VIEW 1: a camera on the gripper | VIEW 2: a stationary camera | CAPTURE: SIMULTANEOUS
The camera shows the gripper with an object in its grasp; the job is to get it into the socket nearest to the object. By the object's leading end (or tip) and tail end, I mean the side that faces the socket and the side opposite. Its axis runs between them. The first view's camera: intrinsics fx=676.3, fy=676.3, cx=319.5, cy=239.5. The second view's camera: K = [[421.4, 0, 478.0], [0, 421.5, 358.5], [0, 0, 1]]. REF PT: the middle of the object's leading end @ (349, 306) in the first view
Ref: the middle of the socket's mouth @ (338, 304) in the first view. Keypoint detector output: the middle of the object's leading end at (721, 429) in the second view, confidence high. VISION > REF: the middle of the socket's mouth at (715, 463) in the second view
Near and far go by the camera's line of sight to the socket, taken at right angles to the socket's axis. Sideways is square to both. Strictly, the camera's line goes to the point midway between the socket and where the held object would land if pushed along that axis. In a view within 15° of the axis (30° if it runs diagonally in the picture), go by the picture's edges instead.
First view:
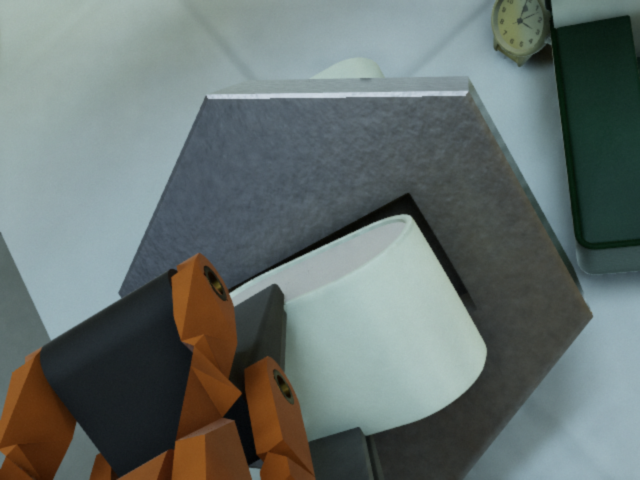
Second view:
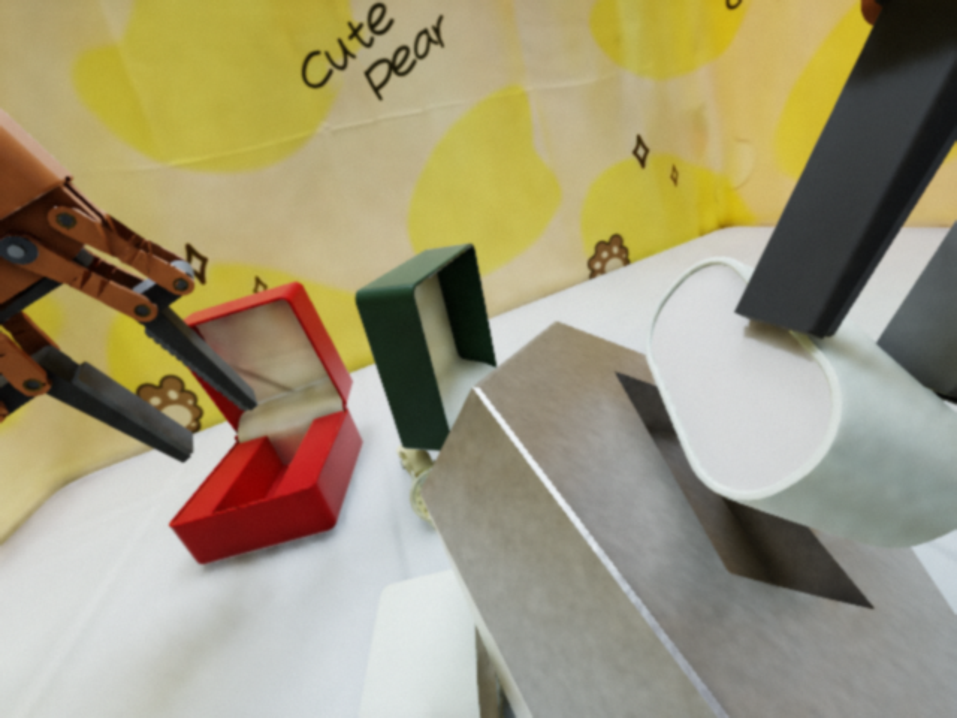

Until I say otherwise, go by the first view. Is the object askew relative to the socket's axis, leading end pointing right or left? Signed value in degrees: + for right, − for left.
5

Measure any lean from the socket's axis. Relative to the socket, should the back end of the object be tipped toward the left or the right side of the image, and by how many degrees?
Toward the right side, 5 degrees

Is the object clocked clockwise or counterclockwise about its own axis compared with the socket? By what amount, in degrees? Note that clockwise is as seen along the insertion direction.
1 degree clockwise

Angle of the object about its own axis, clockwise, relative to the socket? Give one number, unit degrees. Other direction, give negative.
1

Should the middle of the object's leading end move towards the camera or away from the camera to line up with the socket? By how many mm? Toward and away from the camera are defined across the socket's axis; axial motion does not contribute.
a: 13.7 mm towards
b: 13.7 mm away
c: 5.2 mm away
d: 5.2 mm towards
c

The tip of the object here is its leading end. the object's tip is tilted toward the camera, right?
yes

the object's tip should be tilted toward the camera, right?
no

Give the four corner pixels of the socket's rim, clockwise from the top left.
(208, 299), (409, 191), (479, 310), (277, 401)

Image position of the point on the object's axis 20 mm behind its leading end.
(329, 340)

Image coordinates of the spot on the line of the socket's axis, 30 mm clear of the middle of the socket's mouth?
(319, 348)

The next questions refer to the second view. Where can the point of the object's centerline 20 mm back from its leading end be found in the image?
(776, 385)

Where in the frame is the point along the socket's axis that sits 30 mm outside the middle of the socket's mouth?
(790, 385)

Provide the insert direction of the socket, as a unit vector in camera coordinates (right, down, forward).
[-0.39, 0.79, 0.47]

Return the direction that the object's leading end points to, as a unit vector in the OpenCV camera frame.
[-0.40, 0.70, 0.59]

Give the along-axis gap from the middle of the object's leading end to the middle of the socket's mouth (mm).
8.2

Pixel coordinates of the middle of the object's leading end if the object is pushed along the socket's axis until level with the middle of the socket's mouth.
(703, 448)

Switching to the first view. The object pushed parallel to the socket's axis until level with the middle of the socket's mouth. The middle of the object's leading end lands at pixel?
(353, 295)

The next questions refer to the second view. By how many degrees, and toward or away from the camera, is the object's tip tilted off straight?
5 degrees, away from the camera.

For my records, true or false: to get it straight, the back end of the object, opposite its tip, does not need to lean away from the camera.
False
